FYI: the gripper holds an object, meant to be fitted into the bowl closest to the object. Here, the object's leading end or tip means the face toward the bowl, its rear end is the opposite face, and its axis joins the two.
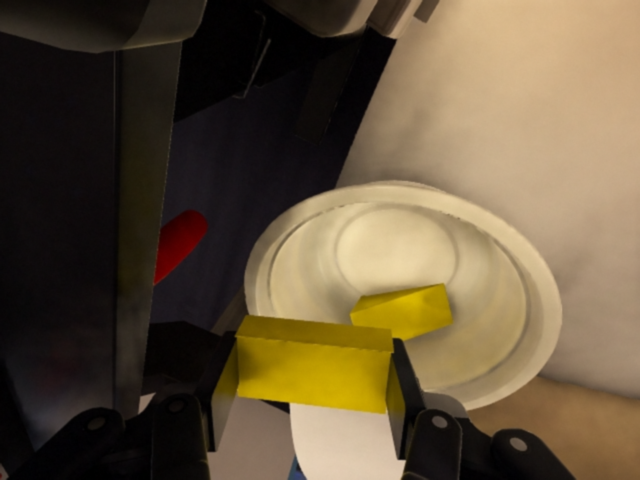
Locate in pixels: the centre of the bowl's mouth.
[384, 325]
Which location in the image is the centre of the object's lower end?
[316, 351]
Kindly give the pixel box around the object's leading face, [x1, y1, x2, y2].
[246, 314, 391, 386]
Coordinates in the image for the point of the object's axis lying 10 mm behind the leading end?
[313, 367]
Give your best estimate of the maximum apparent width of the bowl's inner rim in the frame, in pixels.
288
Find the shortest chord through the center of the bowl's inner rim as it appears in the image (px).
202
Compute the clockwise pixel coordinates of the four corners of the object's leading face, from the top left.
[246, 314], [391, 328], [383, 386], [248, 371]
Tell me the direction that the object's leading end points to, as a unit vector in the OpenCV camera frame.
[0.11, -0.35, 0.93]
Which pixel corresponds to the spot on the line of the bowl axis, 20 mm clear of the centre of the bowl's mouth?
[380, 357]
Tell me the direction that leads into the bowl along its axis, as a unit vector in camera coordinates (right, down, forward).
[0.25, -0.54, 0.80]
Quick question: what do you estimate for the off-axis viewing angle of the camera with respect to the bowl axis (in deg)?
46.6
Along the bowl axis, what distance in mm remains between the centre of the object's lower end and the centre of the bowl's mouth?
35.5 mm
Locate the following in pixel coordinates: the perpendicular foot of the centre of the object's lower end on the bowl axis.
[376, 386]
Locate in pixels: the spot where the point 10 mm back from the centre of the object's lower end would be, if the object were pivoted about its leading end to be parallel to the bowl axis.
[309, 371]
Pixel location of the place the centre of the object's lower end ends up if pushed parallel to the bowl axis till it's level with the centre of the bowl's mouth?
[334, 294]
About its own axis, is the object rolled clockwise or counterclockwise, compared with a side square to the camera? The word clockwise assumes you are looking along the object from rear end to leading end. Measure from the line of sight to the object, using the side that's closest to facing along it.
counterclockwise
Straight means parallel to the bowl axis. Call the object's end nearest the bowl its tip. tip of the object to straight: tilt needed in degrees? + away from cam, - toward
-13.8°
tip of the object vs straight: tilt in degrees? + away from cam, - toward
+13.8°
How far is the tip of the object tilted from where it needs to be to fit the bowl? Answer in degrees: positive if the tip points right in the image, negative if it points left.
-6.4°
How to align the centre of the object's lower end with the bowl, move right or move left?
right
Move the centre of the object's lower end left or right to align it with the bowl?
right
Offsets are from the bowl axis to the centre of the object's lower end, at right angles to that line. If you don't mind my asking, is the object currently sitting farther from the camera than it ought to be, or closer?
closer
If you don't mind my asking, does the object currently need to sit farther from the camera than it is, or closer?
farther
